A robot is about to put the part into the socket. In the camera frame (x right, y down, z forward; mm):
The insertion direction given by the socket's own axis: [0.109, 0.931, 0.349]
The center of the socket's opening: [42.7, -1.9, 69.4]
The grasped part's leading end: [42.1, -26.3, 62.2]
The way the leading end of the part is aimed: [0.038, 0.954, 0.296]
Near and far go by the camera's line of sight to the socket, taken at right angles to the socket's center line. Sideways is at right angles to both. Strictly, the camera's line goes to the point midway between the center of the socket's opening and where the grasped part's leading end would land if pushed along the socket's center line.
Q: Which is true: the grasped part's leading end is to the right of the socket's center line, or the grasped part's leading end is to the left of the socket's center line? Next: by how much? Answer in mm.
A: 0.9 mm right
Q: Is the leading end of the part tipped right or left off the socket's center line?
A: Left
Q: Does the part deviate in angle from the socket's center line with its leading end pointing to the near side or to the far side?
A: Near side
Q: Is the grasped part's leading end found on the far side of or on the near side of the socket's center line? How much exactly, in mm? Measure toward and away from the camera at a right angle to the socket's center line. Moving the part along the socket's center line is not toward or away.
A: 2.6 mm to the far side
